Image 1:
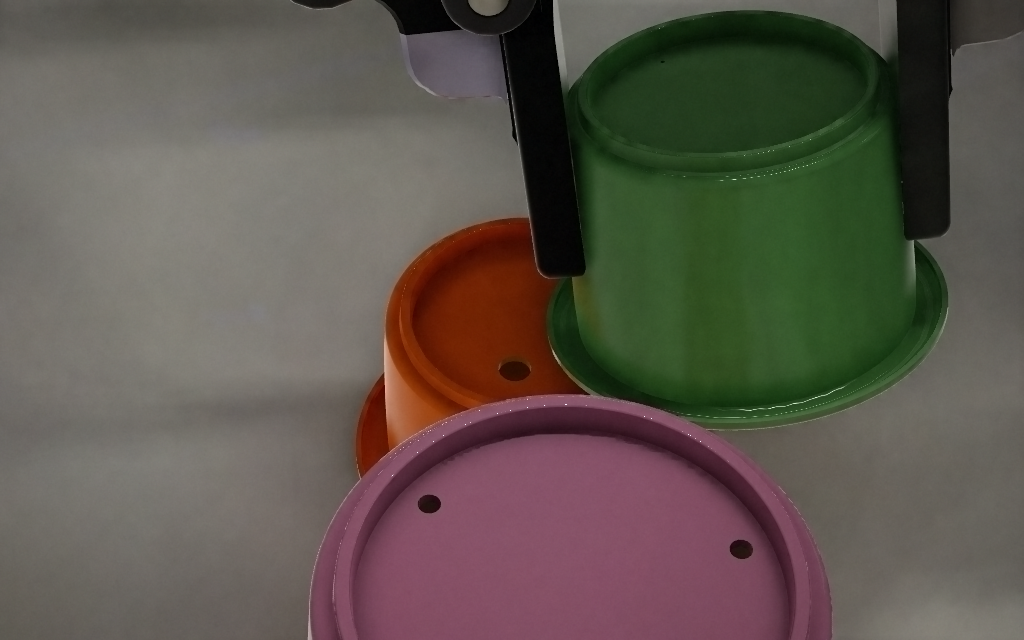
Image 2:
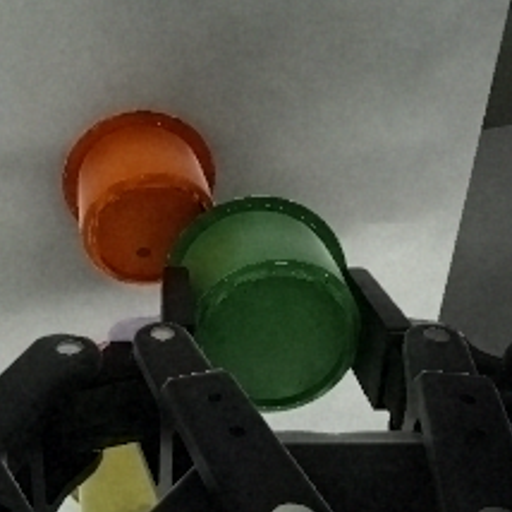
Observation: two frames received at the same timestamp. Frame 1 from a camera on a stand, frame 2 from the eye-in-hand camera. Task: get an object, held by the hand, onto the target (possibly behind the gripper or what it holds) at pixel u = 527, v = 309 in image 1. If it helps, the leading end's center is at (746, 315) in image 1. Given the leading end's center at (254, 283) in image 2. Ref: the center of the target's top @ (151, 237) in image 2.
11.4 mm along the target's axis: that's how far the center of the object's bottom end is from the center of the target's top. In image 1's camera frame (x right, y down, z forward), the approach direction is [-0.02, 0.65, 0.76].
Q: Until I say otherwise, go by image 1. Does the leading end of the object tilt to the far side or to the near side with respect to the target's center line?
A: near side
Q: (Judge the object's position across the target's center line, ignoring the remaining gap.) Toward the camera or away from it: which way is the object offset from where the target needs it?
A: Toward
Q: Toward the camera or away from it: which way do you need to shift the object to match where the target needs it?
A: Away
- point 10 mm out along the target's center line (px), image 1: (528, 263)
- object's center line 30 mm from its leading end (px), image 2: (271, 331)
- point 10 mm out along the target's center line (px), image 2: (156, 258)
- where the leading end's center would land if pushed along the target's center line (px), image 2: (244, 260)
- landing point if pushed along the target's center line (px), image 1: (738, 367)
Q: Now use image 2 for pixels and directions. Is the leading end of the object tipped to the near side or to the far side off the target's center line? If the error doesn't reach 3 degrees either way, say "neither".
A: far side
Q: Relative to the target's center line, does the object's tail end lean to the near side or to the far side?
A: near side
